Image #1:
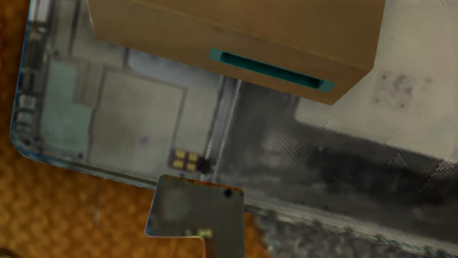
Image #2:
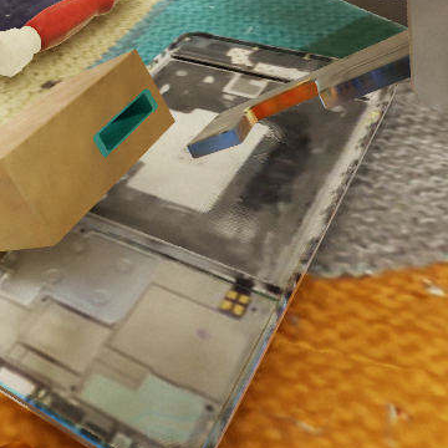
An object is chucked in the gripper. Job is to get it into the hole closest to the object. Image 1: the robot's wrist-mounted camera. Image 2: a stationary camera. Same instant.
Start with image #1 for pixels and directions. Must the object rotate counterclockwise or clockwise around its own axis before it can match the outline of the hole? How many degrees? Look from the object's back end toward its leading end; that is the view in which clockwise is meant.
5.1° counterclockwise
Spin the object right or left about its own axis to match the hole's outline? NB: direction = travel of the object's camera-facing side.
Left
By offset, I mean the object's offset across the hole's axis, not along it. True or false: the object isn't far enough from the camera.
False
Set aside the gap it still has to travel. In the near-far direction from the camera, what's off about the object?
It's too far from the camera.
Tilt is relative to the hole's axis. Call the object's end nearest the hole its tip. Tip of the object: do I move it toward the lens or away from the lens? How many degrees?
Toward the lens, 2.5°
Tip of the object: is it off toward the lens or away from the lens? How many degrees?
Away from the lens, 2.5°
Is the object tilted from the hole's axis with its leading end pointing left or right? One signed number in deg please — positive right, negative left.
-12.3
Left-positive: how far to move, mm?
-7.8 mm
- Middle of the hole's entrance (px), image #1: (271, 70)
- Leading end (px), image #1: (199, 178)
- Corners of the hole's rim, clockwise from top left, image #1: (222, 51), (325, 81), (317, 89), (219, 60)
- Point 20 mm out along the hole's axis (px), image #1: (245, 178)
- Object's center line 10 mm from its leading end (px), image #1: (196, 235)
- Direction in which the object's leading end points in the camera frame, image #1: [0.02, -0.95, 0.31]
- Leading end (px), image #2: (200, 139)
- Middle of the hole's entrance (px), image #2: (126, 121)
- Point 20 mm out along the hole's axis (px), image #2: (201, 97)
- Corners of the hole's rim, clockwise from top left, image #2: (98, 134), (144, 92), (153, 109), (108, 152)
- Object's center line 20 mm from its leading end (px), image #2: (306, 95)
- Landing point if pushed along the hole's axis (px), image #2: (120, 159)
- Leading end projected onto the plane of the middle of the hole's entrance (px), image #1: (227, 70)
